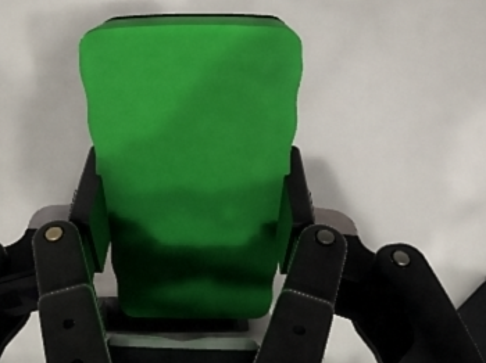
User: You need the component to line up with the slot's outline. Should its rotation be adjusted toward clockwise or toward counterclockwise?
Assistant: It should be adjusted toward counterclockwise.
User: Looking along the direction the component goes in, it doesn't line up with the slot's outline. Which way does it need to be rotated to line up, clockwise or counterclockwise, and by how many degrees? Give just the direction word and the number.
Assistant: counterclockwise 2
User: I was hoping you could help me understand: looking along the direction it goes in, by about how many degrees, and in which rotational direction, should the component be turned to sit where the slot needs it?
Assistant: 2° counterclockwise
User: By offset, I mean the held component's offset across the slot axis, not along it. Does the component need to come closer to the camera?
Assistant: No.
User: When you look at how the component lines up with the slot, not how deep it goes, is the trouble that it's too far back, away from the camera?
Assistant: No
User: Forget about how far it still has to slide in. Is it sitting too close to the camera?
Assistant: Yes
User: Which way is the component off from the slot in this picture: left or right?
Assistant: right
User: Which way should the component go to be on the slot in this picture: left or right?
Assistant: left
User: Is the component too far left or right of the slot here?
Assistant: right
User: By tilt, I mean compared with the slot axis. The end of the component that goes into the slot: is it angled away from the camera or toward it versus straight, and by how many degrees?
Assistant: Away from the camera, 11°
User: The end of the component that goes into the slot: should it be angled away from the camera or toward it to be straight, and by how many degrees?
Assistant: Toward the camera, 11°
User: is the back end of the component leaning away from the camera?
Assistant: no
